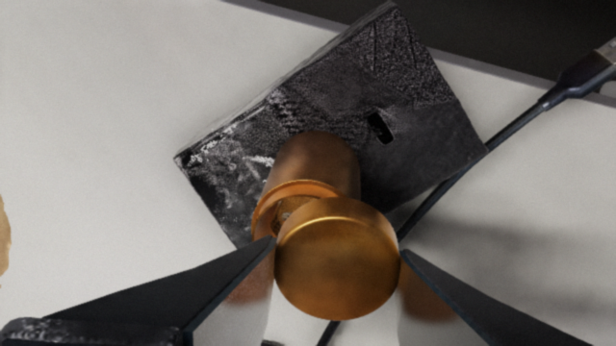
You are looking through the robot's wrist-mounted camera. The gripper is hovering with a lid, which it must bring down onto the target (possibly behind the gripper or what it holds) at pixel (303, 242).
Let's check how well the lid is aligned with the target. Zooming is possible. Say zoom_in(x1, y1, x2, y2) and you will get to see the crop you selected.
zoom_in(190, 36, 500, 346)
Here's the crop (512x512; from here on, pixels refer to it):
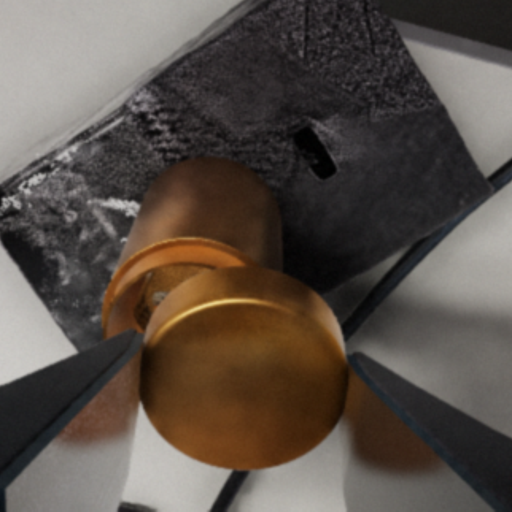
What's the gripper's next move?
Swing the lid's tail end 4.4° toward the camera, pivoting on its leading end. Move the lid 9.5 mm left and 2.8 mm away from the camera. Then push it straight on.
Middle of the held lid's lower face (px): (243, 353)
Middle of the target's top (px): (188, 341)
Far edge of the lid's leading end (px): (232, 433)
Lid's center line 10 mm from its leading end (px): (242, 388)
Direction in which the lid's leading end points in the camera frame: [0.06, -0.43, 0.90]
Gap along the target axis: 7.1 mm
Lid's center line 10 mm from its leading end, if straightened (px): (241, 383)
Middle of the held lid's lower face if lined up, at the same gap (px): (184, 361)
